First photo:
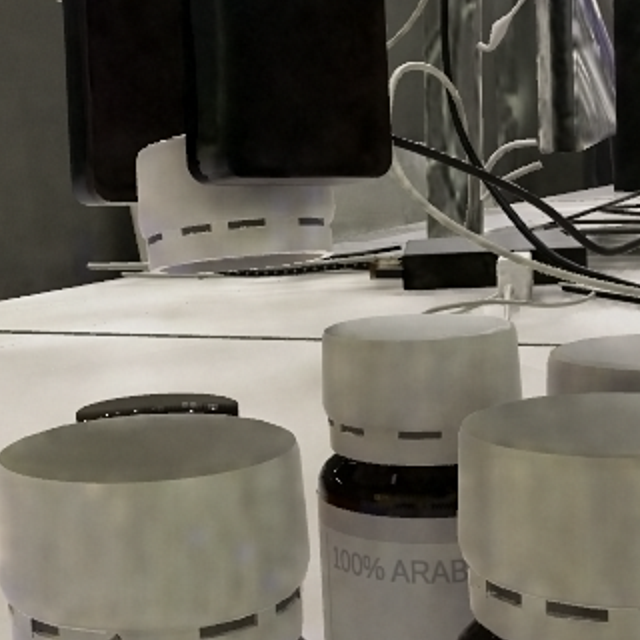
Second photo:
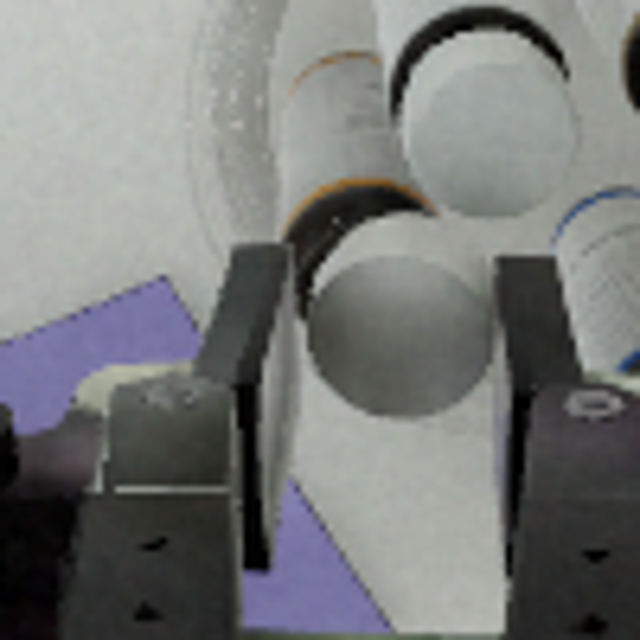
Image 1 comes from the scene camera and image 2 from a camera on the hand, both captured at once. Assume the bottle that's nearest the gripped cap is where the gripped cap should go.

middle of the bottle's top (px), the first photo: (157, 408)
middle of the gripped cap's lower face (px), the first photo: (241, 263)
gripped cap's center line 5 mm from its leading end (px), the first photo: (237, 219)
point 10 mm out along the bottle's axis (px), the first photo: (152, 319)
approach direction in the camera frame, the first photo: [0.06, 1.00, 0.07]
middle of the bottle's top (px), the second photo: (368, 301)
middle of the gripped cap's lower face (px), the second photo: (410, 291)
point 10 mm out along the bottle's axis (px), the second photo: (371, 337)
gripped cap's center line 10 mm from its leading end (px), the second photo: (401, 327)
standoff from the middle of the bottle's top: 16 mm
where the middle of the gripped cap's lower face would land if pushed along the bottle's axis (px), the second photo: (402, 237)
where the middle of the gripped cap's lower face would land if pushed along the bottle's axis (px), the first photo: (248, 401)
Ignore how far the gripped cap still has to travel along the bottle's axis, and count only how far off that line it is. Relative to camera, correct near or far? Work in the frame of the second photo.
Far
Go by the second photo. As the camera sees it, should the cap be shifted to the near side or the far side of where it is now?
the far side
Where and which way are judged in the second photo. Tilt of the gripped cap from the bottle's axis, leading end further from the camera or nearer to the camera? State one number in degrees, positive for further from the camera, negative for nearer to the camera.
+4
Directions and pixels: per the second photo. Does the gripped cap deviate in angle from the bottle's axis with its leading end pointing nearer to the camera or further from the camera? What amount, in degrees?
4° further
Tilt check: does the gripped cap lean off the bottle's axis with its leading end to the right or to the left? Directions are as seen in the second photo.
right
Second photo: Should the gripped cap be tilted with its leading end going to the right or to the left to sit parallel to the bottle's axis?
left
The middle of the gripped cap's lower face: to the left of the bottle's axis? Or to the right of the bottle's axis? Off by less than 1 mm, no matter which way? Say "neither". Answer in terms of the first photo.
right
